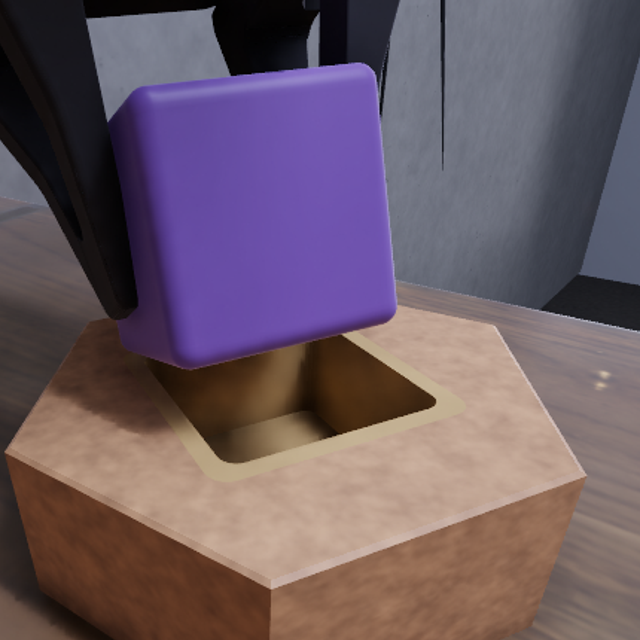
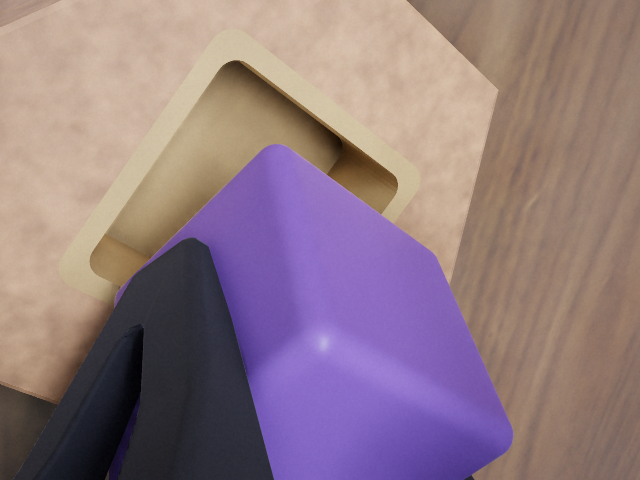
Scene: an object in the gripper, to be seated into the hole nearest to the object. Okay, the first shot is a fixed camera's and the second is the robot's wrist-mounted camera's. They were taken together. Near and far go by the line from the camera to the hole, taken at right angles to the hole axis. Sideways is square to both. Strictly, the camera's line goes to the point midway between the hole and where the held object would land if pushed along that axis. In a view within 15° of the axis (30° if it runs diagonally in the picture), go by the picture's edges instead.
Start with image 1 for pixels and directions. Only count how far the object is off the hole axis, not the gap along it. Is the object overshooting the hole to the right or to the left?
left
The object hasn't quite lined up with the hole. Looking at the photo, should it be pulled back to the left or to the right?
It should be pulled back to the right.
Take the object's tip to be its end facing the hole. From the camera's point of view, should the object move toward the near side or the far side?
Toward the near side.
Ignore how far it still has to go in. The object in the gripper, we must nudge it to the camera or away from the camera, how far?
To the camera, 1.0 mm.
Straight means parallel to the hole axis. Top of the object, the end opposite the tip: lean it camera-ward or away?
Camera-ward
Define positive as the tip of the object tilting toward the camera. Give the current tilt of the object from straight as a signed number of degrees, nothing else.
17
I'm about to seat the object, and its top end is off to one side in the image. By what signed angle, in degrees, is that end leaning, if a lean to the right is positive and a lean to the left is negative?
-9°
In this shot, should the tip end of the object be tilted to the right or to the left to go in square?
It should be tilted to the left.
